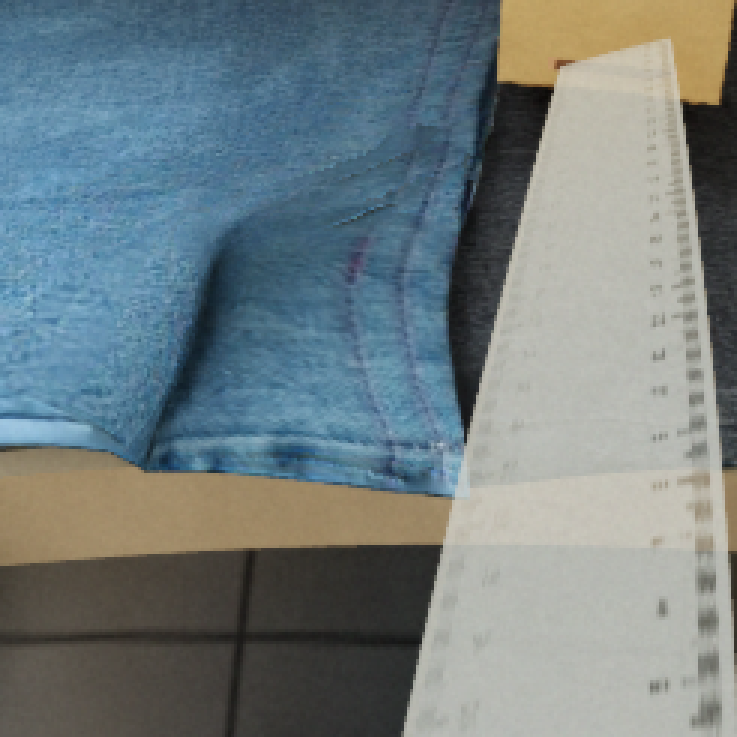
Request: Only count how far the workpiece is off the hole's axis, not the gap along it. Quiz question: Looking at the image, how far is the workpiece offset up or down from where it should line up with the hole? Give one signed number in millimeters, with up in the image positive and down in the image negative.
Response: +6.1 mm
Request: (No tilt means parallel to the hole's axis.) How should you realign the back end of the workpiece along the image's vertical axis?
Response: Tilt it up
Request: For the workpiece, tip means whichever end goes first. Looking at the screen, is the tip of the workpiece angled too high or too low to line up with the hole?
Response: Too high
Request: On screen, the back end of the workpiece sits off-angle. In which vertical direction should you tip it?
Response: Up
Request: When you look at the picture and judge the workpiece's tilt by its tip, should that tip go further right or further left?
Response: The tip should go further left.
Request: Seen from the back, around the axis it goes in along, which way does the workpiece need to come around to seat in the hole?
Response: Clockwise
